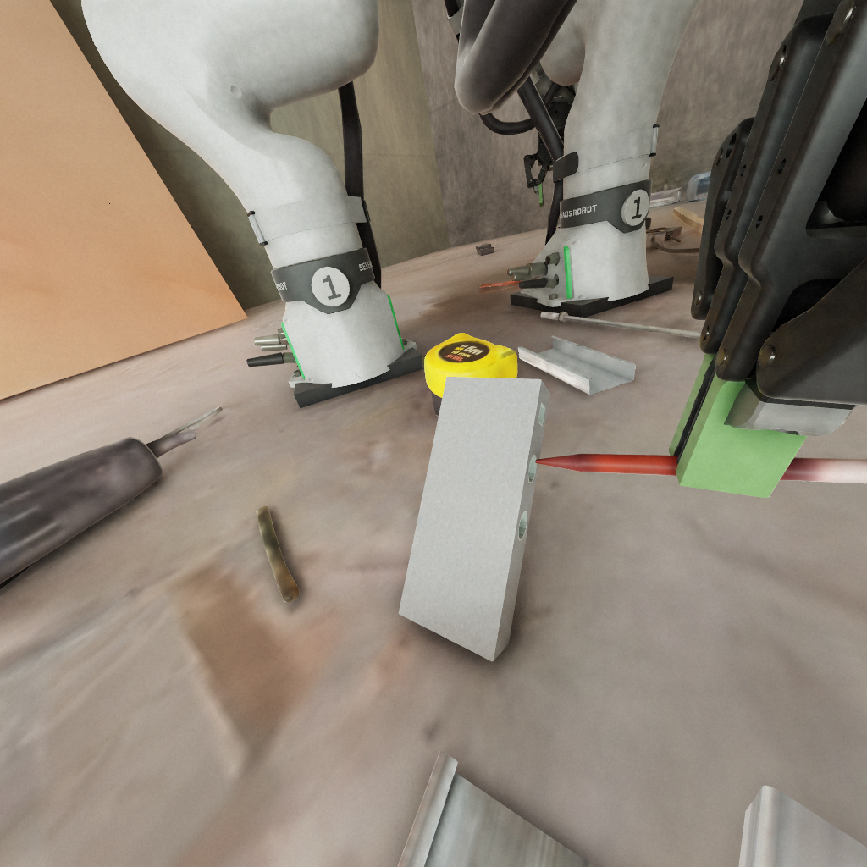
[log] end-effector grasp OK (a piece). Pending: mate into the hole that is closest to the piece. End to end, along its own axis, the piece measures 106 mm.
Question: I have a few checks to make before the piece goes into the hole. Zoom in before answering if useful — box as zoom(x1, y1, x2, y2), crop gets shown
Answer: zoom(500, 390, 610, 500)
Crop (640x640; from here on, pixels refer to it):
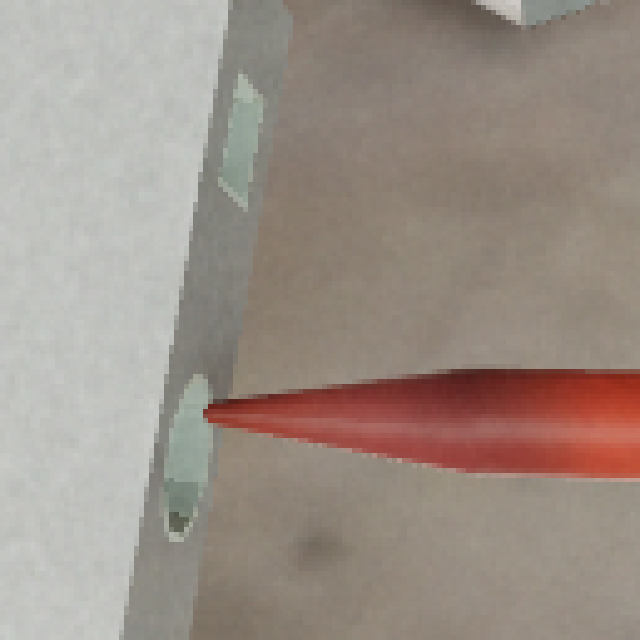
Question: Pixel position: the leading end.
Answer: (202, 413)
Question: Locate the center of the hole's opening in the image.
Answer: (188, 458)
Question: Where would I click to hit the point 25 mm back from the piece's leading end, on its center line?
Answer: (601, 425)
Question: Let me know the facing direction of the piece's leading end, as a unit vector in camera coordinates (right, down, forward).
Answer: [-0.90, 0.01, 0.44]
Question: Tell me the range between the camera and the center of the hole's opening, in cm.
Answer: 14.5 cm
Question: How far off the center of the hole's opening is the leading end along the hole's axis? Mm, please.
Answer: 1.2 mm
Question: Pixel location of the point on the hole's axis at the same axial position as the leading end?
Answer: (204, 461)
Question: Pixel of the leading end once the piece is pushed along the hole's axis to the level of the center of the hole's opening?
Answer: (185, 410)
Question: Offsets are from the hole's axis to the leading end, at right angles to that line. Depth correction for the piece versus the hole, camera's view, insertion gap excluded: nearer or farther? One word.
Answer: farther
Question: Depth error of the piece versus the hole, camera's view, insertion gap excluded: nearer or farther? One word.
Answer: nearer
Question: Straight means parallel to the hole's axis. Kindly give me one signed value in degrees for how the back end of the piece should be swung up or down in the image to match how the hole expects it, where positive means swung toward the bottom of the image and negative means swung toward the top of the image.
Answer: +8°
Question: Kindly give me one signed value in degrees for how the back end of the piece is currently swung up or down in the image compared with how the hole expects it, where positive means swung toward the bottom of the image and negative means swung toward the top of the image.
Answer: -8°
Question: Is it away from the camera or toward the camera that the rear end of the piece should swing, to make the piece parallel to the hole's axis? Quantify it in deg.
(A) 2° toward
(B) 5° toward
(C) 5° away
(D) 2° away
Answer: B
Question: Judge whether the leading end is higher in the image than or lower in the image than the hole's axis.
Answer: higher
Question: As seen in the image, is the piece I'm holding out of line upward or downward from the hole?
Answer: upward
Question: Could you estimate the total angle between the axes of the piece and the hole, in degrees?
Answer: 9°
